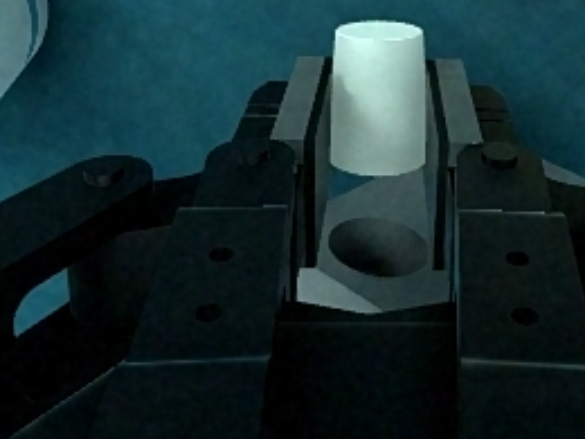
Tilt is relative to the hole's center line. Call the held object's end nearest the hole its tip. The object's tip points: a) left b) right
b
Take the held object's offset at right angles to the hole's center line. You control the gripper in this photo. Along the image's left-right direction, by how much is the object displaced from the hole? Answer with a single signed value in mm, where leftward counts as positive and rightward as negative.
+3.3 mm
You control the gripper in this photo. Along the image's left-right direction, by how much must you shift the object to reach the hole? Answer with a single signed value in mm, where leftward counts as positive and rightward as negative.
-3.3 mm
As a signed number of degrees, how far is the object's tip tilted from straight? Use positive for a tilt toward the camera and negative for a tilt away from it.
+5°
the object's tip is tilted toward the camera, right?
yes
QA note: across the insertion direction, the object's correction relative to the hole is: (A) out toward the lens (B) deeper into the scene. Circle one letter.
B
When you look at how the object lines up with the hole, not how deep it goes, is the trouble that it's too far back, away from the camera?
No
